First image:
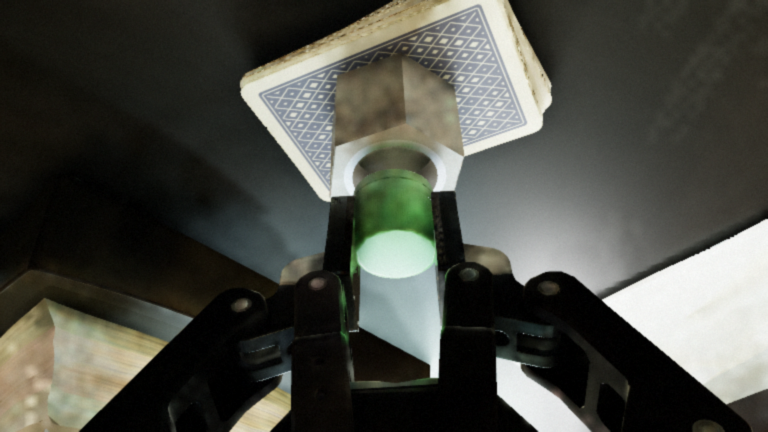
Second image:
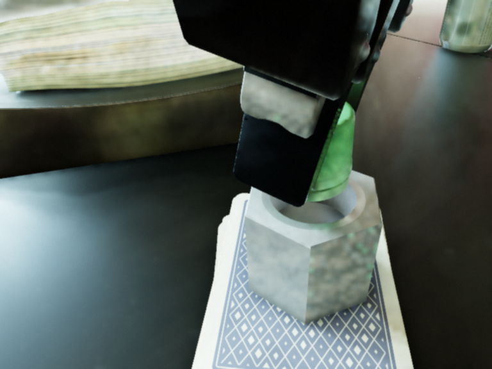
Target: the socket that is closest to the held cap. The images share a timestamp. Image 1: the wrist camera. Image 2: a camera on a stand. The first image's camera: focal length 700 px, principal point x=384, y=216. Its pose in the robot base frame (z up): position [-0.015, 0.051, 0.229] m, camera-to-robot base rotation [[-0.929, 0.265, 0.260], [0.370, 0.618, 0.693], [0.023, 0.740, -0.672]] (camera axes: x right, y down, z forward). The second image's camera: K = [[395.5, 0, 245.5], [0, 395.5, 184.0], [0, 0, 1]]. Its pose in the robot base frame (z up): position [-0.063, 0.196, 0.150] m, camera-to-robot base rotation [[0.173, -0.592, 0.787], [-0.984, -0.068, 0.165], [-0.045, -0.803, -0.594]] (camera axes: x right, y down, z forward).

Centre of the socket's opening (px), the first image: x=395, y=178
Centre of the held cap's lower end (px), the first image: x=393, y=196
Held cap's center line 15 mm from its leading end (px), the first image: x=395, y=234
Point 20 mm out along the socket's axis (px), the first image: x=397, y=226
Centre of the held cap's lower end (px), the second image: x=307, y=177
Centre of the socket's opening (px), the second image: x=312, y=195
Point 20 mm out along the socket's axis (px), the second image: x=316, y=139
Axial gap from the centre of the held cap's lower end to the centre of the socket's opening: 6 mm
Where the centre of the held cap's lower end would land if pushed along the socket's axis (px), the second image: x=306, y=191
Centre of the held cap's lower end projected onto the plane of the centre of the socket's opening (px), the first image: x=392, y=183
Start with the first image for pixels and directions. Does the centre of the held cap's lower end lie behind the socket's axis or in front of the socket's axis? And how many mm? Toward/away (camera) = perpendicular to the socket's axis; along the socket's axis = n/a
2 mm behind
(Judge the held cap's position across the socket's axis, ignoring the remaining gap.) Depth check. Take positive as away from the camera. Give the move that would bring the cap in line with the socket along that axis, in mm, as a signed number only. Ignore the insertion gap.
-2
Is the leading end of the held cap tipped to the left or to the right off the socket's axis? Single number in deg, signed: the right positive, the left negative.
0
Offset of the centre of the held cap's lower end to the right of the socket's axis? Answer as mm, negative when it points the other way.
-1
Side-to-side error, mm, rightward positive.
-1 mm
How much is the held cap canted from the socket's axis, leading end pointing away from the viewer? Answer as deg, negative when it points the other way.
-2
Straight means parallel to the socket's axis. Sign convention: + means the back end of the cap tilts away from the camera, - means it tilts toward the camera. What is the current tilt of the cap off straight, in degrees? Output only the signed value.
+2
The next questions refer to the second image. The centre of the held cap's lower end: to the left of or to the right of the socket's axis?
Left
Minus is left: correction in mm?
2 mm
